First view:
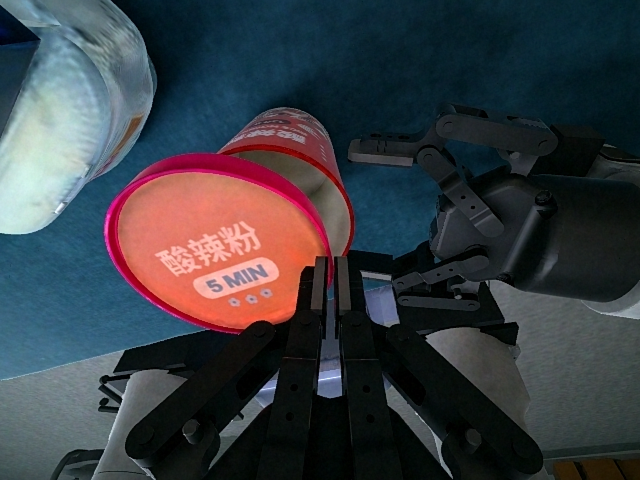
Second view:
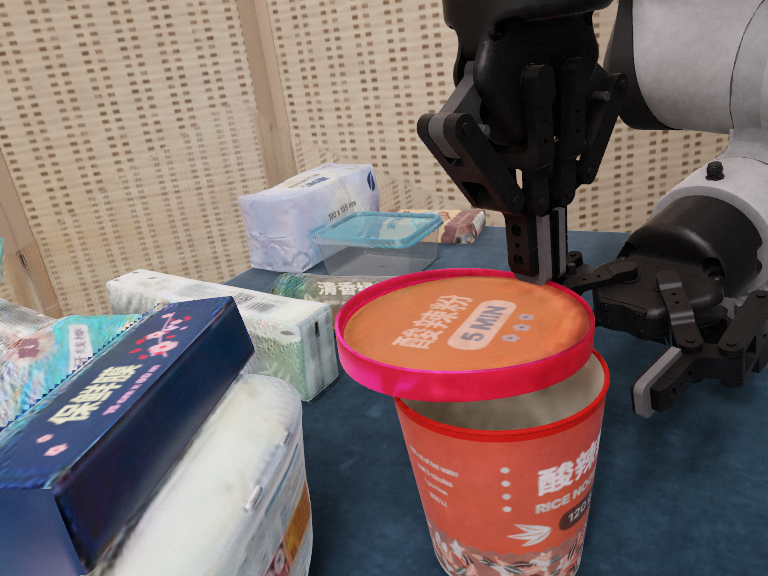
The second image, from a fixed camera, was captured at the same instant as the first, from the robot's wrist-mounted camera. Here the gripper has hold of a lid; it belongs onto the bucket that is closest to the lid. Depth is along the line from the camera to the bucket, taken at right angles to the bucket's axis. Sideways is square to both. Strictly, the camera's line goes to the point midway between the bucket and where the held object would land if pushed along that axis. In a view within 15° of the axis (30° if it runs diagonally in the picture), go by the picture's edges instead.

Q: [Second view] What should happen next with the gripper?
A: Shift the lid 15.0 mm right and 11.9 mm to the far side. Then guide it straight on.
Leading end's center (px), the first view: x=229, y=253
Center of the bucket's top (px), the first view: x=268, y=230
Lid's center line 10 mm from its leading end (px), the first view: x=224, y=264
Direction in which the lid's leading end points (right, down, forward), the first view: [0.02, -0.62, 0.79]
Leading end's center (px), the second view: x=462, y=339
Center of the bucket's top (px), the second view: x=494, y=368
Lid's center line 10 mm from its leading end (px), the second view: x=460, y=320
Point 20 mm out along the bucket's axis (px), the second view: x=492, y=333
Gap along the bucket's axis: 24.1 mm
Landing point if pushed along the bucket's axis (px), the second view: x=465, y=382
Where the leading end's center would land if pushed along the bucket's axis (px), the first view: x=238, y=228
